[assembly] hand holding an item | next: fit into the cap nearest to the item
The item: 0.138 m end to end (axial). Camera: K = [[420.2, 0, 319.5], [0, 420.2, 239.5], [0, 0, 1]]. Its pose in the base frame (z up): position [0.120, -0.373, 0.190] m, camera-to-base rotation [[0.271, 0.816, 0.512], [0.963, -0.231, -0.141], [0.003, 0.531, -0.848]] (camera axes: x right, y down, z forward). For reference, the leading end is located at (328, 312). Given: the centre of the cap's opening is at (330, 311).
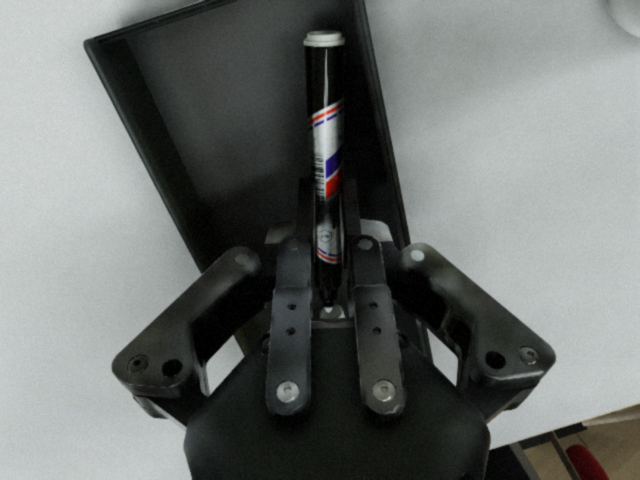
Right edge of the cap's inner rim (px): (340, 308)
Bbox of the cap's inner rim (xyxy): [320, 304, 340, 319]
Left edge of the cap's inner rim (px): (321, 315)
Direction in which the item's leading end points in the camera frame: [0.02, 0.84, 0.54]
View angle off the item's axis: 48°
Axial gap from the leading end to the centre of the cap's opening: 4.7 mm
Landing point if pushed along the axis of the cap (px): (330, 318)
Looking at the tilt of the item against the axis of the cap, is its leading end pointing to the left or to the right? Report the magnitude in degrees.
14° left
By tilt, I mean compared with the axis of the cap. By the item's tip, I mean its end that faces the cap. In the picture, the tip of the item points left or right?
left
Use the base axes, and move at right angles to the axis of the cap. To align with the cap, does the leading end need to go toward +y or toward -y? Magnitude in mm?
0.2 mm +y
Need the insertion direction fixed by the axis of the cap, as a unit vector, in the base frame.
[1.00, 0.00, 0.00]
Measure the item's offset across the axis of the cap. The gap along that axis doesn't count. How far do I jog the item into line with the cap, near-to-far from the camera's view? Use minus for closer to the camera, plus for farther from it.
+4.9 mm
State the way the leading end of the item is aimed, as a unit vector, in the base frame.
[0.97, -0.25, -0.01]
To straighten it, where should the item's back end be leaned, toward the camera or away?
It should be leaned away from the camera.
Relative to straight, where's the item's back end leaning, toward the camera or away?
It's leaning toward the camera.
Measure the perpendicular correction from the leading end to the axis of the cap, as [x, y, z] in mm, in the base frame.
[0.0, 0.2, -5.1]
